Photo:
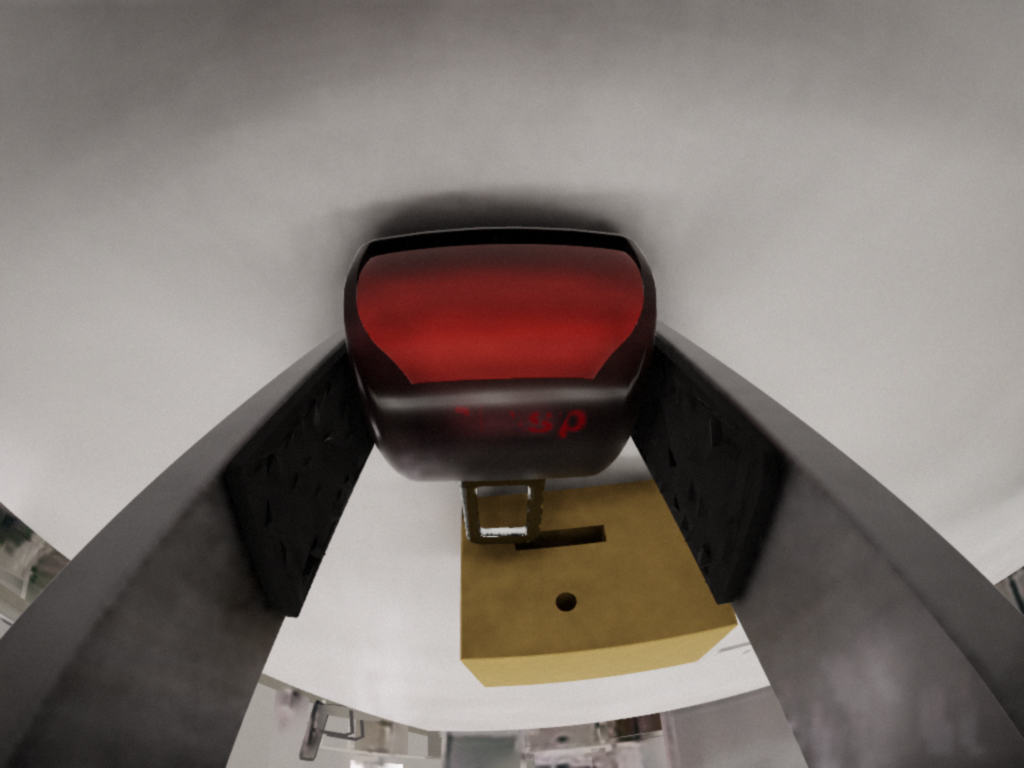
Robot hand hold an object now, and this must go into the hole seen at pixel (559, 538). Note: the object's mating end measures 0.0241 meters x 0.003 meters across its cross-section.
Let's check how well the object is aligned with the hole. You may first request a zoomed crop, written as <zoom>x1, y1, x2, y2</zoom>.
<zoom>340, 280, 680, 620</zoom>
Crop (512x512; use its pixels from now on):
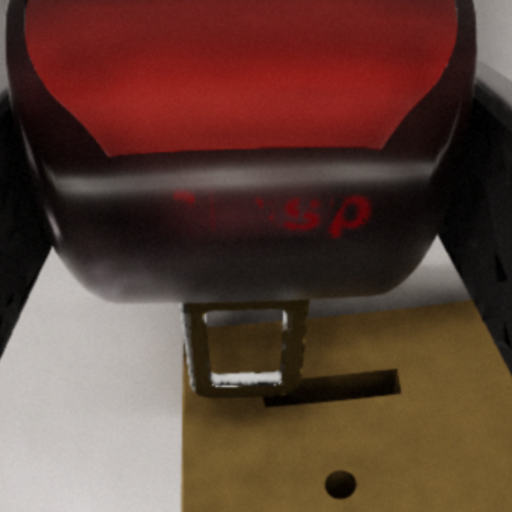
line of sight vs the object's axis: 29.7°
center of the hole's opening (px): [330, 388]

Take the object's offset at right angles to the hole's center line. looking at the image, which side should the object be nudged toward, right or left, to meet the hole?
right

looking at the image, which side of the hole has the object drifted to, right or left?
left

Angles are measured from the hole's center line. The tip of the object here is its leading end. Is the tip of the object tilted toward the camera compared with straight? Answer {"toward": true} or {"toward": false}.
{"toward": true}

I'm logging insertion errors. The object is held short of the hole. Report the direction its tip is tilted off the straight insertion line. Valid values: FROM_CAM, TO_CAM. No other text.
TO_CAM

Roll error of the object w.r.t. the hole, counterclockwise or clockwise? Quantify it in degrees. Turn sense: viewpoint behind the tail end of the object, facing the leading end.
0.2° counterclockwise

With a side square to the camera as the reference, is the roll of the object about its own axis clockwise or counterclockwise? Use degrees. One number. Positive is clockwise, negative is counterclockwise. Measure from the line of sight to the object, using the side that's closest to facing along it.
-1.1
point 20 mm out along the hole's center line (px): [329, 335]
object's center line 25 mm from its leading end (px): [244, 316]
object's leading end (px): [246, 392]
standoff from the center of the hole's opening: 1 mm

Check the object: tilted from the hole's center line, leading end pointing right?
no

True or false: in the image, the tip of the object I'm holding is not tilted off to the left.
False
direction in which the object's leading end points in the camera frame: [-0.01, 0.75, 0.66]
